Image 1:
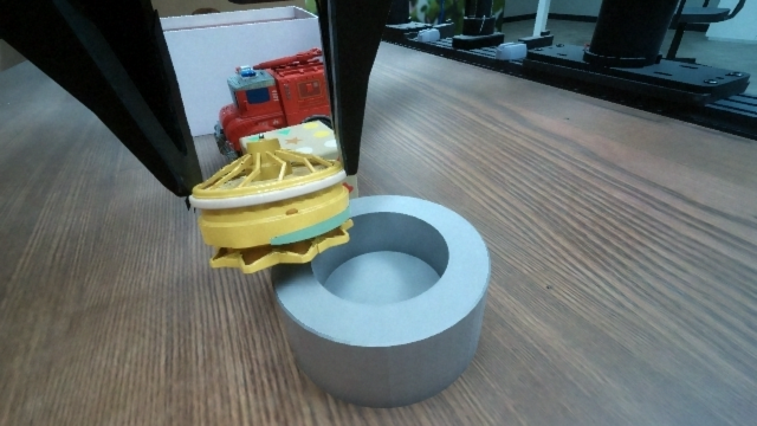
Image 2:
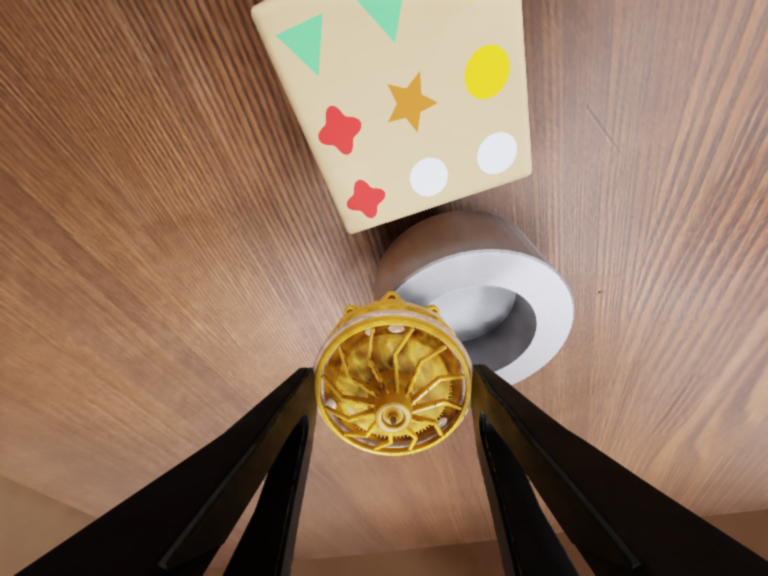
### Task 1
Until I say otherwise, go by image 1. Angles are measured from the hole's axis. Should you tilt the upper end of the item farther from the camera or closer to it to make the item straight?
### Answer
closer
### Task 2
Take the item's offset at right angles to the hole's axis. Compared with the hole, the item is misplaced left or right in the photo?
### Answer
Left
